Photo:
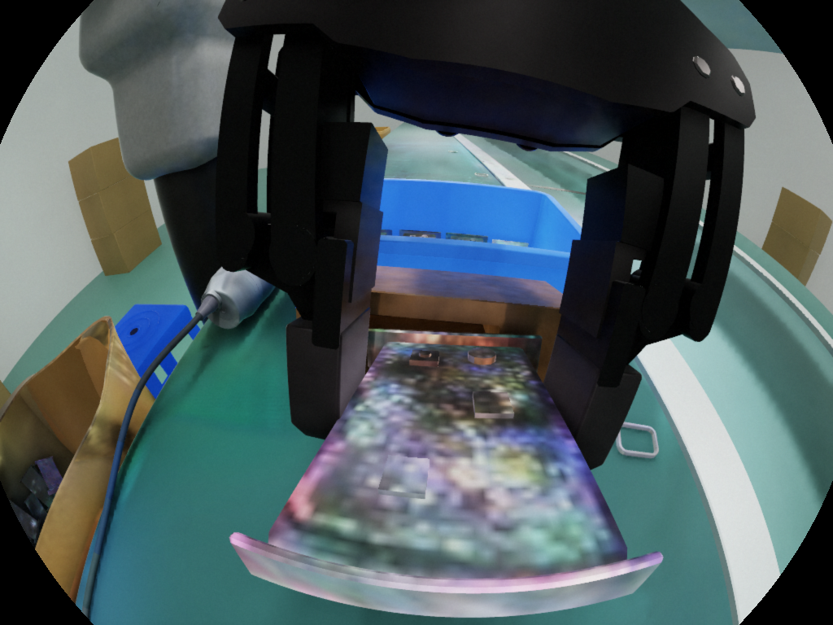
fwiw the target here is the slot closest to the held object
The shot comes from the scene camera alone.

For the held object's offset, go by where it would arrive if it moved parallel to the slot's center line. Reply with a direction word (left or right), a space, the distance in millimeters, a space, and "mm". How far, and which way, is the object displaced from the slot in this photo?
right 10.8 mm

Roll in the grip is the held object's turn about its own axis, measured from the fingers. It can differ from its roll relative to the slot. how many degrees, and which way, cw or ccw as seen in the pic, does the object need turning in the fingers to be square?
6.6° cw

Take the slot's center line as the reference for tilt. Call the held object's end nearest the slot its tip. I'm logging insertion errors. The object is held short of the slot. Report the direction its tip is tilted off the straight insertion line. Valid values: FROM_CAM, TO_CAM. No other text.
FROM_CAM

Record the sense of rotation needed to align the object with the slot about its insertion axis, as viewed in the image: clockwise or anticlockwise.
clockwise

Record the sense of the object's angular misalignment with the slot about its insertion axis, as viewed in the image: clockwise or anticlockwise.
anticlockwise
